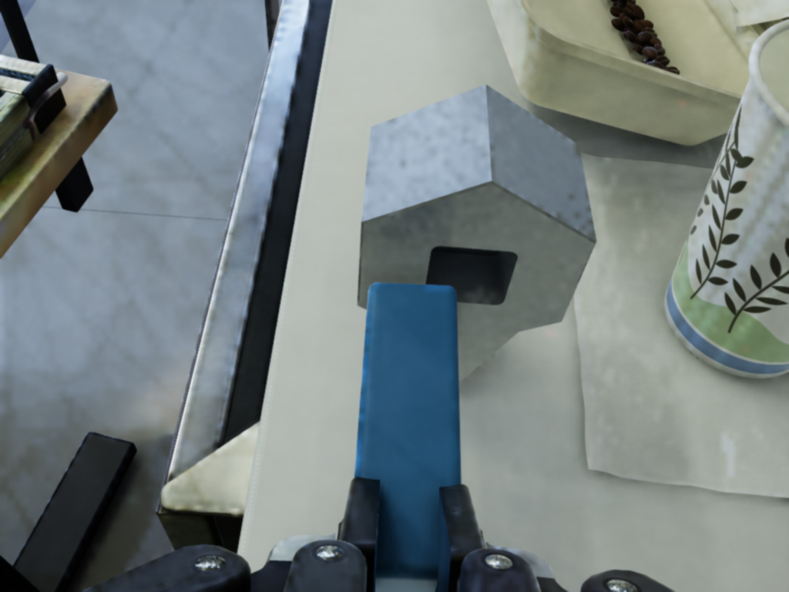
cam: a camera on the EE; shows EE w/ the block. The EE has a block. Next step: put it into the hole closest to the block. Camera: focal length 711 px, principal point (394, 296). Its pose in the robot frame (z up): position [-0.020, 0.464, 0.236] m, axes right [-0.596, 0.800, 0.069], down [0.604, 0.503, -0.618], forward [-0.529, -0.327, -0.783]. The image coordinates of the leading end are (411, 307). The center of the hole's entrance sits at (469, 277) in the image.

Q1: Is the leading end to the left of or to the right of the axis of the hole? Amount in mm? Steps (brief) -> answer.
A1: Leading end at (411, 307), hole at (469, 277)
Gap along the axis ≈ 15.5 mm
Pushed straight in, it lands at (412, 265)
Its miss has a component of 56.3 px to the left
Scale that way ≈ 3.36 px/mm
Offset = 56.3 / 3.36 = 16.8 mm
Answer: 16.8 mm left
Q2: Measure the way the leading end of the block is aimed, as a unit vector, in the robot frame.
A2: [-0.82, -0.57, 0.00]
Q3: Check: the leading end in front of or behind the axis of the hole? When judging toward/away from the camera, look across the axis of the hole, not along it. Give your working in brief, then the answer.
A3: Leading end at (411, 307), hole at (469, 277)
Gap along the axis ≈ 15.5 mm
Pushed straight in, it lands at (412, 265)
Its miss has a component of 11.2 px toward the viewer
Scale that way ≈ 2.18 px/mm
Offset = 11.2 / 2.18 = 5.1 mm
Answer: in front
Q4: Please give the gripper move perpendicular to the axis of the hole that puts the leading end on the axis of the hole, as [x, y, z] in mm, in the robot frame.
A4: [-9.7, 14.3, -3.1]
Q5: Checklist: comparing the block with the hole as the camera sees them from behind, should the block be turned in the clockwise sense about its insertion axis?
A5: Yes
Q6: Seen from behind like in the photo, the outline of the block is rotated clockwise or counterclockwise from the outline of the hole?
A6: counterclockwise
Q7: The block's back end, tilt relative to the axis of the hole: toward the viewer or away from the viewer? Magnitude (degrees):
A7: 0°
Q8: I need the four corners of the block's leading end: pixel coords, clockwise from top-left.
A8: (369, 278), (456, 282), (449, 332), (370, 329)
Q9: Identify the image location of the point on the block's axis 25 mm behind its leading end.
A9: (409, 383)
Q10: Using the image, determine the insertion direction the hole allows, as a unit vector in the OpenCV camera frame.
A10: [0.04, -0.78, 0.62]
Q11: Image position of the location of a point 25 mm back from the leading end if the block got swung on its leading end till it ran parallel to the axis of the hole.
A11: (408, 382)
